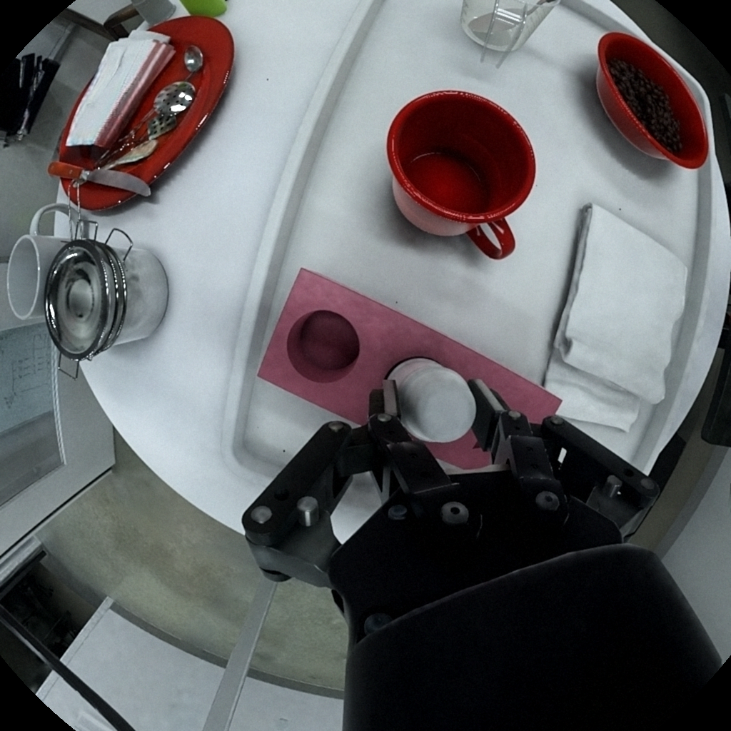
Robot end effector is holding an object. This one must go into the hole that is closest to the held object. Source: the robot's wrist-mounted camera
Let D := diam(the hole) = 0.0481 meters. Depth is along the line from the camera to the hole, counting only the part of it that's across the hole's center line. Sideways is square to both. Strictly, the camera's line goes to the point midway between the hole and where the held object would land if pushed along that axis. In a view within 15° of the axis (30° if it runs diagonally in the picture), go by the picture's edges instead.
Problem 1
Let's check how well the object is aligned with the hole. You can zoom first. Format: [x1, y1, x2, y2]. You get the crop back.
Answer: [300, 340, 500, 540]
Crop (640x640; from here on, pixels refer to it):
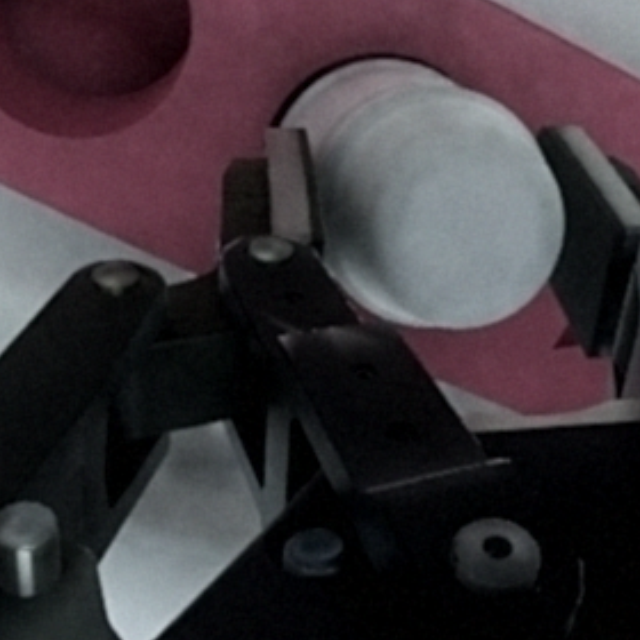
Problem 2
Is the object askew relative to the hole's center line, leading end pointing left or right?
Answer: Left
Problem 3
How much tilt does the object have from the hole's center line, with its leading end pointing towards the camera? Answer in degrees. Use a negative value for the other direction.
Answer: -10
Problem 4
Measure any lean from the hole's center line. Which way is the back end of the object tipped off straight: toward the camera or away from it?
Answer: The back end is tipped toward the camera.
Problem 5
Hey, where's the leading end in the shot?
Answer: (382, 173)
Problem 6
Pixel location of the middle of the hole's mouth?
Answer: (377, 167)
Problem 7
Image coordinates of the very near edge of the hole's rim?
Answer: (337, 60)
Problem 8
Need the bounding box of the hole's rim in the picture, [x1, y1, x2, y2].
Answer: [261, 53, 491, 273]
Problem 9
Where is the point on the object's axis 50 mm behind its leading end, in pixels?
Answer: (435, 208)
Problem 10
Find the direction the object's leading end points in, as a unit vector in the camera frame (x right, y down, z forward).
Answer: [0.00, -0.02, 1.00]
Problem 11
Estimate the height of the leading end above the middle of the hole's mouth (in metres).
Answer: 0.0062 m
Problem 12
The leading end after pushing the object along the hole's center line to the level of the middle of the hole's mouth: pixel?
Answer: (379, 164)
